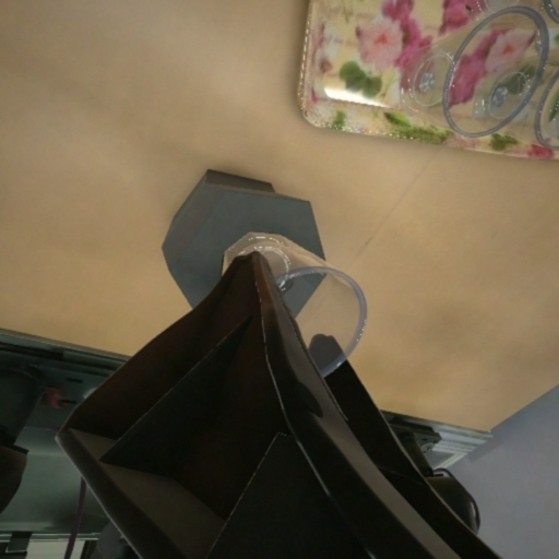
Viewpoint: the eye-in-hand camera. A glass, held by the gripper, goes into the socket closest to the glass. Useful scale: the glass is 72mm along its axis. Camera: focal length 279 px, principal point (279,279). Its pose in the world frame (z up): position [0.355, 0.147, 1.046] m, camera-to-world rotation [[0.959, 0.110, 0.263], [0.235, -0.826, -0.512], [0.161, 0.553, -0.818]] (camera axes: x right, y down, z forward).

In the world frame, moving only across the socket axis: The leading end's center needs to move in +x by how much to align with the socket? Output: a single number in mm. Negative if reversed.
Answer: 5.6
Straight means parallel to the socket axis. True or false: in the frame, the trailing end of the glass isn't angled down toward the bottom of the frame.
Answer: False
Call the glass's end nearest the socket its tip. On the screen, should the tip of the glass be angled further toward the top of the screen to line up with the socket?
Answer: No
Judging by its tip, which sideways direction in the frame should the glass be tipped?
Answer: Left
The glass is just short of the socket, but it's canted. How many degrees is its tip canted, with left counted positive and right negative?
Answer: -7°
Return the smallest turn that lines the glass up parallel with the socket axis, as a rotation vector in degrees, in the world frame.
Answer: [-6, 6, 0]
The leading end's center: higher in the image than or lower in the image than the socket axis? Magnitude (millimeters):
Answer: 7.4 mm higher
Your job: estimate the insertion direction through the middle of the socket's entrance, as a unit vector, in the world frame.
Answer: [-0.24, -0.23, -0.94]
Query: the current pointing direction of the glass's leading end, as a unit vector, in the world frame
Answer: [-0.14, -0.13, -0.98]
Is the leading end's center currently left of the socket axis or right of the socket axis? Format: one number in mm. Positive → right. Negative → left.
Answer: -4.3
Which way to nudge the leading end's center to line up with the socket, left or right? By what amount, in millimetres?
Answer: 4.3 mm right
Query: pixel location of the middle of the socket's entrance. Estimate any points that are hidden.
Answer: (260,272)
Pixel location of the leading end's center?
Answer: (258,266)
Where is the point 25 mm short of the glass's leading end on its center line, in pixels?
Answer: (270,284)
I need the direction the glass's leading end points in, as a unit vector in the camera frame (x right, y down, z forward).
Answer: [-0.33, -0.45, 0.83]
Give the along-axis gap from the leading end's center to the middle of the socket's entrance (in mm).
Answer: 7.2
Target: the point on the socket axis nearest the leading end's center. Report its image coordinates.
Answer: (264,276)
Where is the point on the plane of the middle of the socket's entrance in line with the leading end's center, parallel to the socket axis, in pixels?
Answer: (254,263)
